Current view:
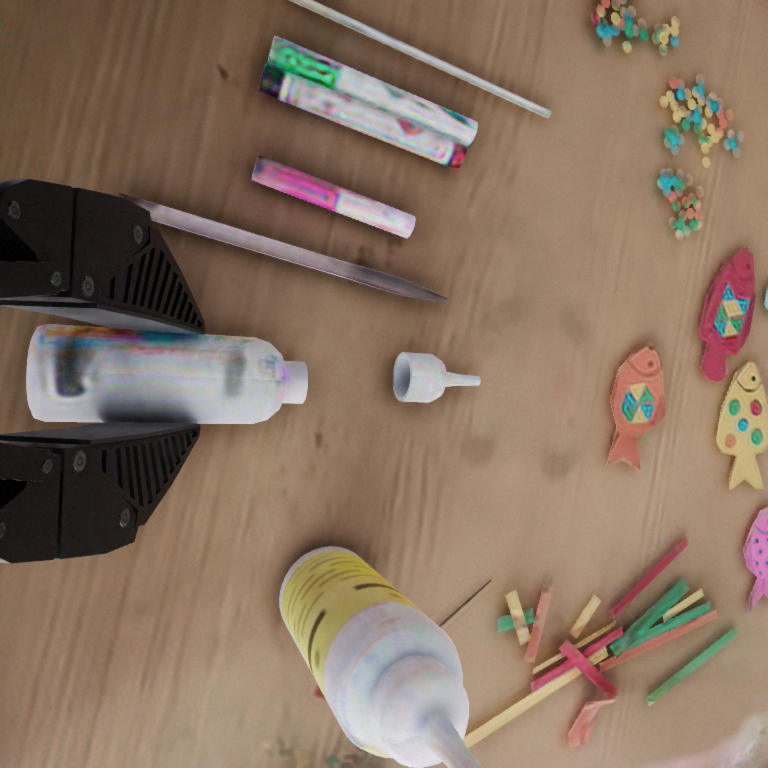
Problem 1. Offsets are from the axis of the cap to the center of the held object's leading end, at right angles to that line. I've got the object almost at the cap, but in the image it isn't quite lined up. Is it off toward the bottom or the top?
bottom

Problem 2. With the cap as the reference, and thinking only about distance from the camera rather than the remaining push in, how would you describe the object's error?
Closer to the camera than the target

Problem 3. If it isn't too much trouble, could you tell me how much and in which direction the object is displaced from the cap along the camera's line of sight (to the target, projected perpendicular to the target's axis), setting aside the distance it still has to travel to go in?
4.1 mm toward the camera

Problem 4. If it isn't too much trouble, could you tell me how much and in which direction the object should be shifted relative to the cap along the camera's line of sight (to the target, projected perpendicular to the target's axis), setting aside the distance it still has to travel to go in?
4.1 mm away from the camera
